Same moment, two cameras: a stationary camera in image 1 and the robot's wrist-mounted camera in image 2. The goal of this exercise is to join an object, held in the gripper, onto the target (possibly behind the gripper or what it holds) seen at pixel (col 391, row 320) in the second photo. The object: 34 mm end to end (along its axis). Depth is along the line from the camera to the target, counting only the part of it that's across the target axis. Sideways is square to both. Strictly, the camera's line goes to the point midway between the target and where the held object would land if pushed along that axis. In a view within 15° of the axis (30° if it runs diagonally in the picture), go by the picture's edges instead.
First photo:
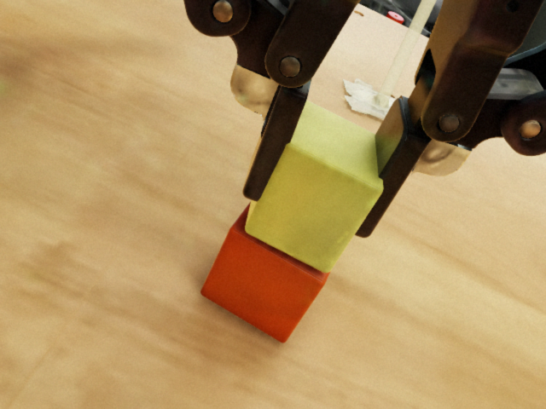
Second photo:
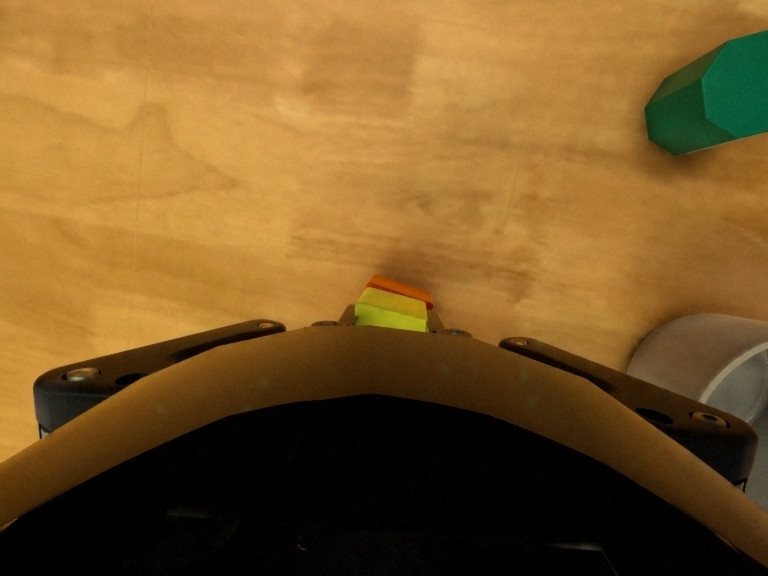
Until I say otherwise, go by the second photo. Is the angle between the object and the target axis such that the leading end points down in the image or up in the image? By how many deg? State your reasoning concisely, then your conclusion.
Leading end at (394, 323)
10 mm back along its center line: (393, 329)
If it were straight, that would be at (392, 329)
The difference has a component of 0.4 px down in the image
At about 2.21 px/mm, that's 0.4 / 2.21 = 0.2 mm
Its back end leans asin(0.2 / 10) = 1° that way, so its leading end points up in the image
Answer: 1 degree up

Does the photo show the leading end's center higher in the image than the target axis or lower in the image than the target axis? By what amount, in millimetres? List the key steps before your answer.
Leading end at (394, 323), target at (391, 320)
Gap along the axis ≈ 1.4 mm
Pushed straight on, it lands at (394, 322)
Its miss has a component of 1.7 px down in the image
Scale that way ≈ 2.07 px/mm
Offset = 1.7 / 2.07 = 0.8 mm
Answer: 0.8 mm lower

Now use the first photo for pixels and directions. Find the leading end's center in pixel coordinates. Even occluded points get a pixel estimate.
(290, 224)

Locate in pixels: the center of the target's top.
(292, 230)

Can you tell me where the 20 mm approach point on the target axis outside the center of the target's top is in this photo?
(319, 184)

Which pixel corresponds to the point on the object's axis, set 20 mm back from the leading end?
(315, 176)

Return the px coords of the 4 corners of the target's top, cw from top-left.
(264, 183), (349, 232), (325, 285), (228, 228)

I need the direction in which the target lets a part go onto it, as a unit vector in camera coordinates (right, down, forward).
[-0.36, 0.70, 0.61]

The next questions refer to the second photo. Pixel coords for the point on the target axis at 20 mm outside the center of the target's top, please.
(388, 332)

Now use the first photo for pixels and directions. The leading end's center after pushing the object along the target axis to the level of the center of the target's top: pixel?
(288, 227)
